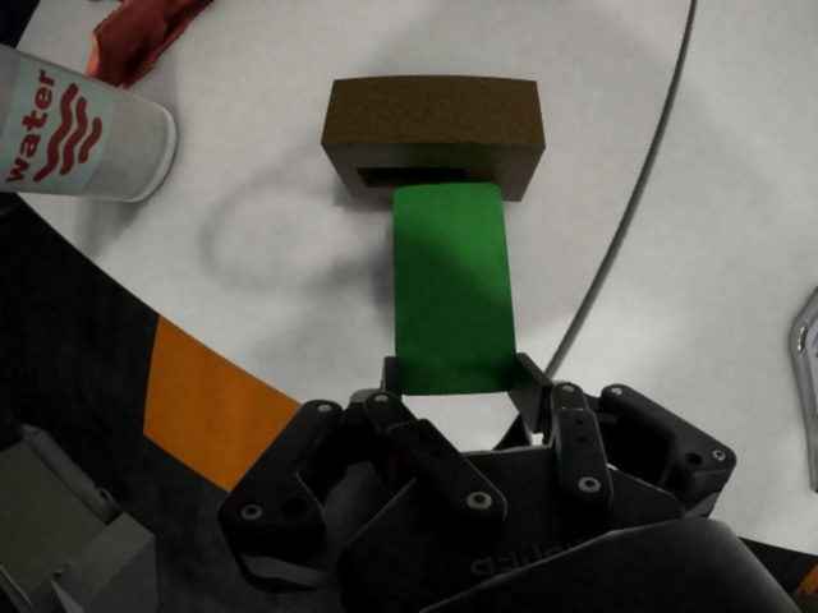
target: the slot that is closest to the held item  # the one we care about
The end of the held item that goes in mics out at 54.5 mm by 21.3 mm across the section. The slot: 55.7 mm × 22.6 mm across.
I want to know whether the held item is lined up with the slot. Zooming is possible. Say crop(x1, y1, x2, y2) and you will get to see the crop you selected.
crop(230, 110, 550, 430)
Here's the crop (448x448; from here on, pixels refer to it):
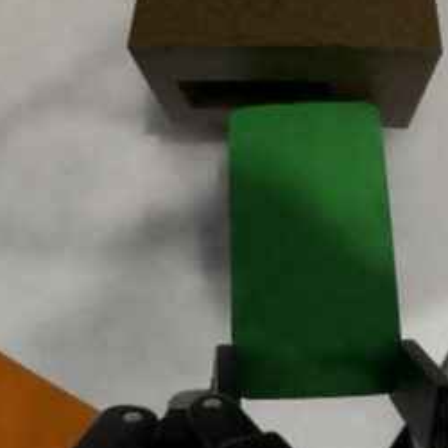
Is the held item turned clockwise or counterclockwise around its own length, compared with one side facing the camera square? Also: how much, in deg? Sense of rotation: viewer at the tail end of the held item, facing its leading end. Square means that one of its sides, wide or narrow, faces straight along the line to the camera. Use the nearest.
clockwise, 2.1°
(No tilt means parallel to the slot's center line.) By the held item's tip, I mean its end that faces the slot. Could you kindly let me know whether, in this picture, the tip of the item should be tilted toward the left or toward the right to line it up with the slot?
The tip should be tilted toward the right.
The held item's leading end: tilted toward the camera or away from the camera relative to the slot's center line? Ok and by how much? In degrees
away, 2.0°
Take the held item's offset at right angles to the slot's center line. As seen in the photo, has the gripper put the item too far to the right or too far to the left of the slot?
It has put it too far to the right.
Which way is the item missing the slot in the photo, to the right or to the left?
It's missing it to the right.
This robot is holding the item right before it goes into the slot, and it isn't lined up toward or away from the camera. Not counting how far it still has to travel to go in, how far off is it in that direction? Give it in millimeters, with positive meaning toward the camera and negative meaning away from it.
-5.8 mm
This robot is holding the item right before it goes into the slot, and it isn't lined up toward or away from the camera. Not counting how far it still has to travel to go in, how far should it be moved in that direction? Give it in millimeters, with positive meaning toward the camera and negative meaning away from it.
+5.8 mm
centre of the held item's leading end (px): (303, 115)
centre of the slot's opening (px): (255, 95)
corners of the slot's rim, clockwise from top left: (175, 81), (332, 82), (329, 110), (188, 108)
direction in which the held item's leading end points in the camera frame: [-0.03, -0.98, 0.18]
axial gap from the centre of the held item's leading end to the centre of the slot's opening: 4.9 mm
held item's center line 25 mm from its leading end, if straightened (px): (301, 177)
